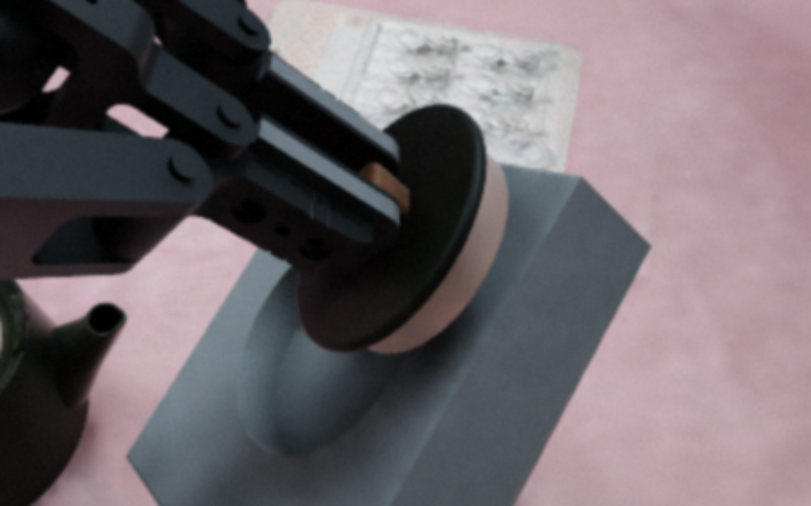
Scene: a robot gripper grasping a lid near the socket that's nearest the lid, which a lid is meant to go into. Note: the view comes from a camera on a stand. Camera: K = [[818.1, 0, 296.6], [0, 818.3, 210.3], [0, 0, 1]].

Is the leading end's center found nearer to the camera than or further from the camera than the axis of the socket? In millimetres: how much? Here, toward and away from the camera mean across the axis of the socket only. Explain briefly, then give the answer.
Leading end at x=423, y=249, socket at x=322, y=330
Gap along the axis ≈ 7.0 mm
Pushed straight in, it lands at x=443, y=264
Its miss has a component of 60.4 px nearer to the camera
Scale that way ≈ 2.49 px/mm
Offset = 60.4 / 2.49 = 24.3 mm
So: nearer, 24.3 mm
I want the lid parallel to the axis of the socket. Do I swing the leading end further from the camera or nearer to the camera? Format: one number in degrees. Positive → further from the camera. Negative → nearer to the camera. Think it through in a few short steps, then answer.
Leading end at x=423, y=249
10 mm back along its center line: x=390, y=229
If it were straight, that would be at x=395, y=226
The difference has a component of 2.6 px further from the camera
At about 2.61 px/mm, that's 2.6 / 2.61 = 1.0 mm
Its rear end leans asin(1.0 / 10) = 6° that way, so its leading end points nearer to the camera
So: 6
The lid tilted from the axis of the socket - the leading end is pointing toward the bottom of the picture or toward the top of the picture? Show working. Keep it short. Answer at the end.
Leading end at x=423, y=249
10 mm back along its center line: x=390, y=229
If it were straight, that would be at x=395, y=226
The difference has a component of 4.3 px toward the bottom of the picture
At about 4.51 px/mm, that's 4.3 / 4.51 = 1.0 mm
Its rear end leans asin(1.0 / 10) = 6° that way, so its leading end points toward the top of the picture
So: up
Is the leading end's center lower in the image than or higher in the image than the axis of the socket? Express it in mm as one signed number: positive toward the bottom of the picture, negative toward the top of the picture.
-30.1
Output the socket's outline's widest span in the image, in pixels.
258 px
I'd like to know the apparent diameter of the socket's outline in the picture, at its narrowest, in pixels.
149 px
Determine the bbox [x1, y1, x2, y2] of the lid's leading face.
[351, 149, 510, 355]
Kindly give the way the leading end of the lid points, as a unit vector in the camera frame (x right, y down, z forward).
[0.80, 0.46, 0.39]
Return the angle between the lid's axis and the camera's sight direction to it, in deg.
58°
